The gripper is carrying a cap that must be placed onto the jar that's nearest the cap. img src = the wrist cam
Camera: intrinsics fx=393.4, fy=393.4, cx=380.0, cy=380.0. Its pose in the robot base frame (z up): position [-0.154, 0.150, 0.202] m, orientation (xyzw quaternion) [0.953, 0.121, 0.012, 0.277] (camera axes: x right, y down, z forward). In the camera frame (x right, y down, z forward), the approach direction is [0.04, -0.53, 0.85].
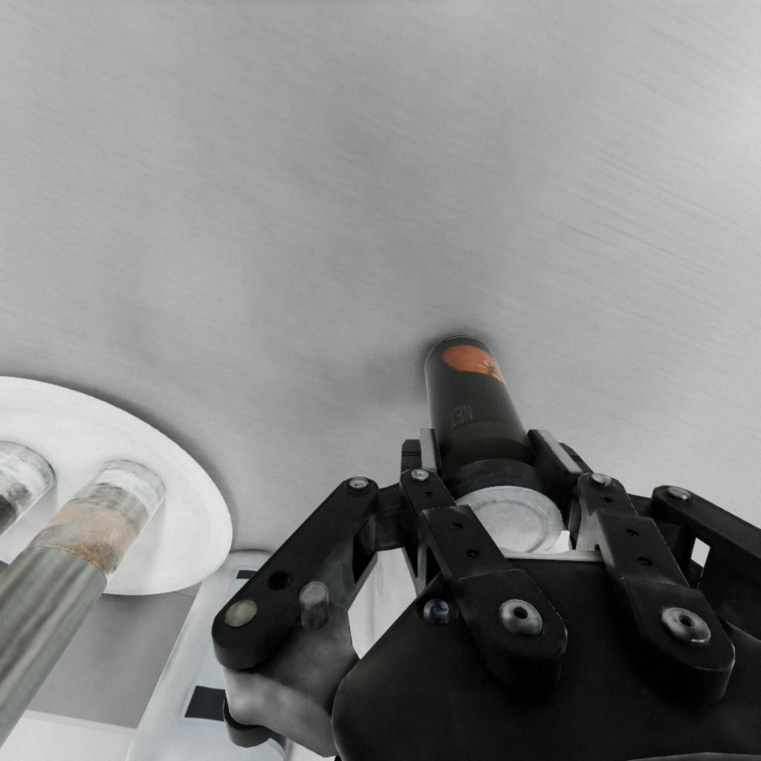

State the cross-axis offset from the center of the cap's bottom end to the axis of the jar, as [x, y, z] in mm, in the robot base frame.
[2.3, -2.6, 0.0]
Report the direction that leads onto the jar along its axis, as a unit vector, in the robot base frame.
[0.00, 0.00, -1.00]
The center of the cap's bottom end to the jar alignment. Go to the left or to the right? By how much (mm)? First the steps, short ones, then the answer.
Leading end at (491, 500), jar at (487, 476)
Gap along the axis ≈ 14.8 mm
Pushed straight on, it lands at (484, 470)
Its miss has a component of 1.5 px to the left
Scale that way ≈ 2.61 px/mm
Offset = 1.5 / 2.61 = 0.6 mm
=> Right, 0.6 mm
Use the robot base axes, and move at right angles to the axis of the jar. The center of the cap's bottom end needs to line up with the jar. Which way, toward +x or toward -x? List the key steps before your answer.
Move to the right ≈ 0.6 mm, along [0.85, 0.52, 0.00]
Move further from the camera ≈ 3.4 mm, along [0.52, -0.85, 0.00]
x: 0.6 × 0.85 + 3.4 × 0.52 = 2.3 mm
=> +x
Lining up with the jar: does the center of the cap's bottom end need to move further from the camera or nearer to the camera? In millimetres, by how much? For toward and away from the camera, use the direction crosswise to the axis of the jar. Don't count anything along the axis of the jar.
Further, 3.4 mm
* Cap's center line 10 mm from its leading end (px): (497, 524)
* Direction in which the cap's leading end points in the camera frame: [0.04, -0.52, 0.85]
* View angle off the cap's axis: 50°
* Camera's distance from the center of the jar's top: 16.5 cm
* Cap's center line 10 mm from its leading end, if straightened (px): (497, 524)
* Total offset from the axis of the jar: 3.5 mm
